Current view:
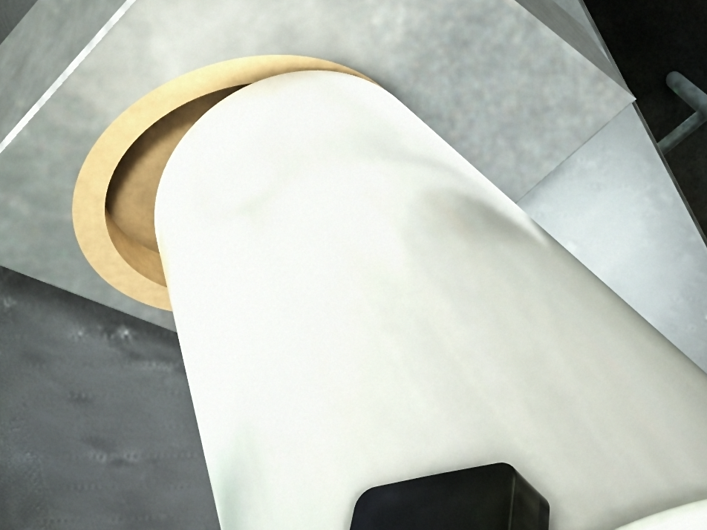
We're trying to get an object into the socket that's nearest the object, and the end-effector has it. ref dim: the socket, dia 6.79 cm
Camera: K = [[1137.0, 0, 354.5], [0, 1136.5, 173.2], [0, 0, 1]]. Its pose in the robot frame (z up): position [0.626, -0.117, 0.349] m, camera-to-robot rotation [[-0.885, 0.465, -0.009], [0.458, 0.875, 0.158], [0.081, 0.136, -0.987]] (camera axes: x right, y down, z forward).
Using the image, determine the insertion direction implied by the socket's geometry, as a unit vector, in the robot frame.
[-0.07, -0.59, -0.80]
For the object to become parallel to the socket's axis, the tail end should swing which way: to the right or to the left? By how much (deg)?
6° left
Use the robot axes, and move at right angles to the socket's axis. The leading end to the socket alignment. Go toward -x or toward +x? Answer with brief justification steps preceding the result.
Move to the right ≈ -9.5 mm, along [-0.98, 0.17, -0.04]
Move further from the camera ≈ 2.7 mm, along [0.16, 0.79, -0.60]
x: -9.5 × -0.98 + 2.7 × 0.16 = 9.7 mm
Final answer: +x
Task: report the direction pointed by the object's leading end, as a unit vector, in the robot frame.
[0.07, -0.45, -0.89]
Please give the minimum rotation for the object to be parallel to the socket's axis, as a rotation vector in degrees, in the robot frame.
[-10, 7, -4]
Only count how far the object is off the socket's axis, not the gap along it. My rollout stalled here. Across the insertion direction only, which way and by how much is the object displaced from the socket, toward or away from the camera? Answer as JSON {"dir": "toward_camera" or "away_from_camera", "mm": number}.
{"dir": "toward_camera", "mm": 2.7}
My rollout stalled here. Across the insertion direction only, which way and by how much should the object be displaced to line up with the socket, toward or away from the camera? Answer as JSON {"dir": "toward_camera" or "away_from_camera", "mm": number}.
{"dir": "away_from_camera", "mm": 2.7}
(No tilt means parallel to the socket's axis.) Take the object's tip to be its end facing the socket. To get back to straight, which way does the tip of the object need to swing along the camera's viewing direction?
Toward the camera
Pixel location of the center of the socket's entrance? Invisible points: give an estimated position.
(251, 197)
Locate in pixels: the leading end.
(294, 196)
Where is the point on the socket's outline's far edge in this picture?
(282, 285)
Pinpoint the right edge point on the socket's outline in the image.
(387, 152)
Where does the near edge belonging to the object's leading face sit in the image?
(253, 79)
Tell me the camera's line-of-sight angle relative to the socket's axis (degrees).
45
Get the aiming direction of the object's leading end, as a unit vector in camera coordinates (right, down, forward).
[-0.34, -0.48, 0.81]
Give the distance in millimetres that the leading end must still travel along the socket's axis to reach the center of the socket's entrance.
6.9 mm
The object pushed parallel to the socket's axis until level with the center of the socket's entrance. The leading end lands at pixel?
(287, 176)
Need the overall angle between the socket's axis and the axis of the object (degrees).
13
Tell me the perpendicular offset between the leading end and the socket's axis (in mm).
9.8
